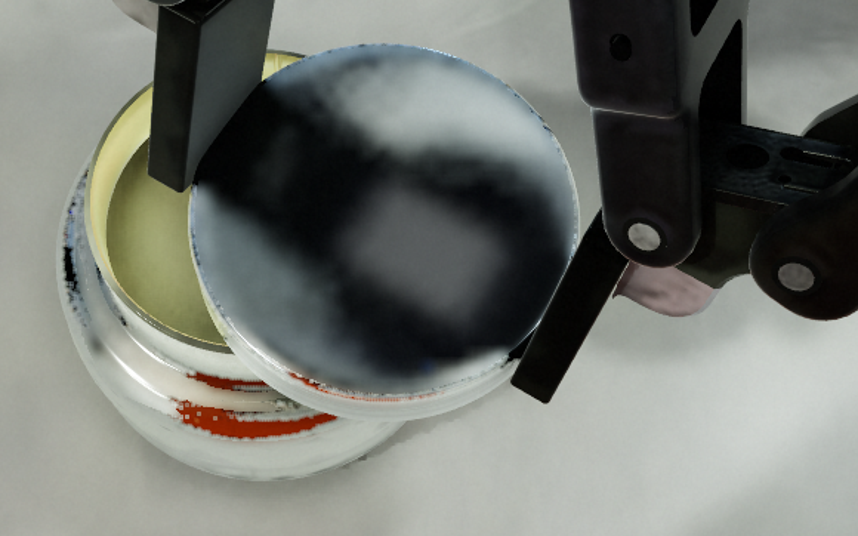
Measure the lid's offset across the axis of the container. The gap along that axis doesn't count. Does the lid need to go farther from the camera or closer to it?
Farther from the camera, by 12.0 mm.
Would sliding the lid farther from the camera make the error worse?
No
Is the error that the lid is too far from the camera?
No
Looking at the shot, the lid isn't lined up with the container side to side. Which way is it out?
Right
